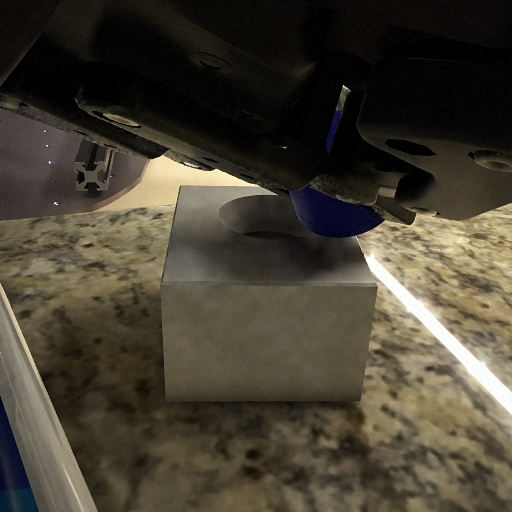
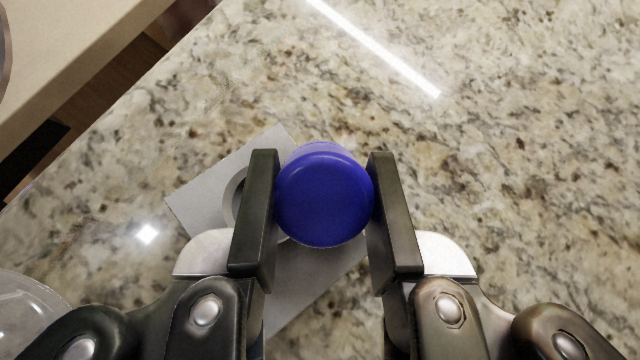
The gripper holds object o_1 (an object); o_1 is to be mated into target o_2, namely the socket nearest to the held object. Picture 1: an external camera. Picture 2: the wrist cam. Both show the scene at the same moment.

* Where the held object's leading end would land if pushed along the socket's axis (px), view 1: (343, 225)
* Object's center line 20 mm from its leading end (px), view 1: (333, 147)
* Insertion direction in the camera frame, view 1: [-0.03, 0.88, 0.47]
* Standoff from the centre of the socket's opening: 8 mm
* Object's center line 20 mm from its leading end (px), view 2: (323, 203)
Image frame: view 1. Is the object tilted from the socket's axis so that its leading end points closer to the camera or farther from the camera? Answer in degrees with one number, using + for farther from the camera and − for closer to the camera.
23.3
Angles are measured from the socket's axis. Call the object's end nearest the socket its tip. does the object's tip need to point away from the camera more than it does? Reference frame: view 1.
no
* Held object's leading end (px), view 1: (346, 199)
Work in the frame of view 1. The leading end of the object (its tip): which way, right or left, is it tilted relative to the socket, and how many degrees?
Right, 15.7°
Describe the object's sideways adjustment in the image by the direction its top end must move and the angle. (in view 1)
Right, 15.7°
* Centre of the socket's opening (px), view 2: (265, 202)
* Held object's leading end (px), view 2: (320, 181)
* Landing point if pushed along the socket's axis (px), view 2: (318, 184)
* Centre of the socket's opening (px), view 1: (271, 215)
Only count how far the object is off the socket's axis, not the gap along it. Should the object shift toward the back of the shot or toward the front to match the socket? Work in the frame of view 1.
Toward the back
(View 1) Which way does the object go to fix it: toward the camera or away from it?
Away from the camera, 3 mm.
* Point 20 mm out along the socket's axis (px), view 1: (274, 151)
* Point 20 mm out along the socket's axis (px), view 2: (257, 198)
